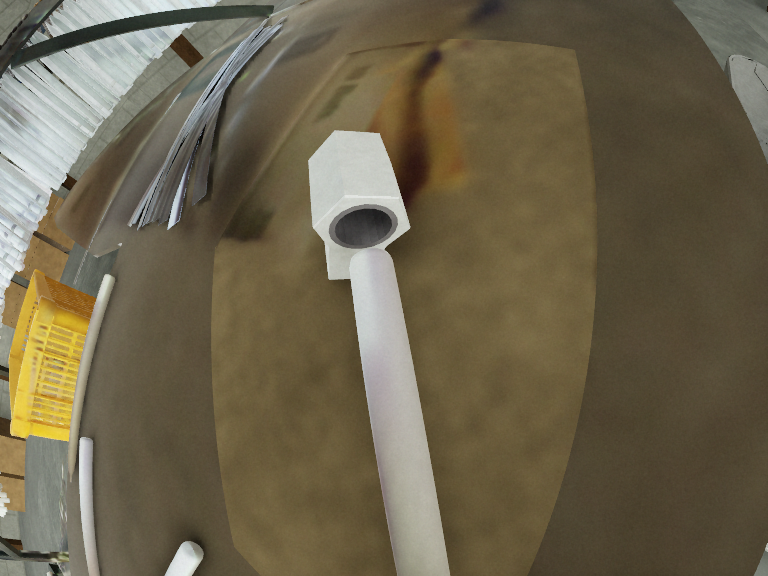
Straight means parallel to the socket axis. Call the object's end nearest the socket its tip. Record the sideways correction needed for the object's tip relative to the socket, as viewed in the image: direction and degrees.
Left, 1.6°

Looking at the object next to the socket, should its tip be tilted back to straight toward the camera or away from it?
Its tip should be tilted back toward the camera.

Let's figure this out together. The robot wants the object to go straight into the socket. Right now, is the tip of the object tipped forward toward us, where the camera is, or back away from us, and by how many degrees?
Back away from us, 2.3 degrees.
